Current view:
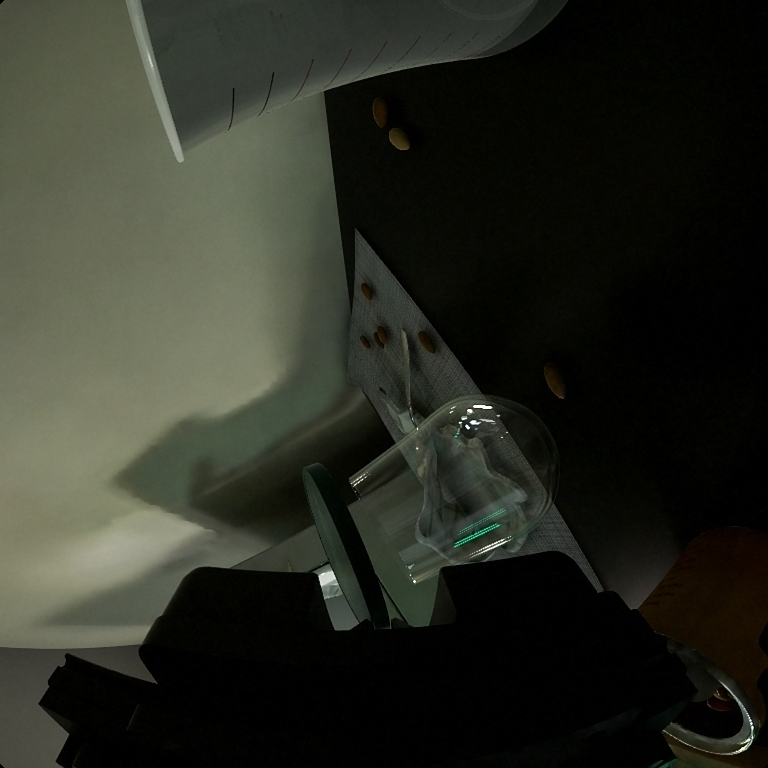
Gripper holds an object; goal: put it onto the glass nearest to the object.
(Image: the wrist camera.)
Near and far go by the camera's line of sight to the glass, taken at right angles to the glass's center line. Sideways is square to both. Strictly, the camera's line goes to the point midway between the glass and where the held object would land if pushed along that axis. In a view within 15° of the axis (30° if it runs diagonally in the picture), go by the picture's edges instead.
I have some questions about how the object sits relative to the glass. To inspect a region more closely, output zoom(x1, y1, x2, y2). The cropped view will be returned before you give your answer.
zoom(240, 410, 520, 690)
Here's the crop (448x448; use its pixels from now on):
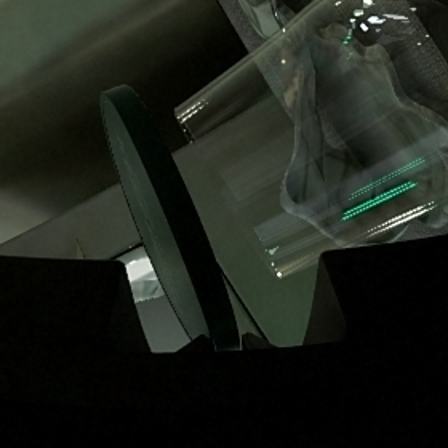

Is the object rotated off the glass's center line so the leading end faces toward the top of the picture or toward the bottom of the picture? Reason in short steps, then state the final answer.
Leading end at [173, 224]
10 mm back along its center line: [141, 236]
If it were straight, that would be at [143, 241]
The difference has a component of 5.1 px toward the top of the picture
At about 3.42 px/mm, that's 5.1 / 3.42 = 1.5 mm
Its rear end leans asin(1.5 / 10) = 9° that way, so its leading end points toward the bottom of the picture
Answer: down

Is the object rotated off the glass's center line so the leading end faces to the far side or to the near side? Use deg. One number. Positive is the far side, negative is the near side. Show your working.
If it were straight, the object would be seen about 93° from end-on
It's seen about 82° from end-on
Its rear end leans 93 - 82 = 11° to the near side, so its leading end points to the far side
Answer: 11

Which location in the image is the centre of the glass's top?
[224, 195]

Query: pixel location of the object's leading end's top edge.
[120, 90]

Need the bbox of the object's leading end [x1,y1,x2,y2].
[120, 84, 241, 358]

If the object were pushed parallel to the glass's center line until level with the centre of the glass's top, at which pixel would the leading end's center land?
[228, 193]
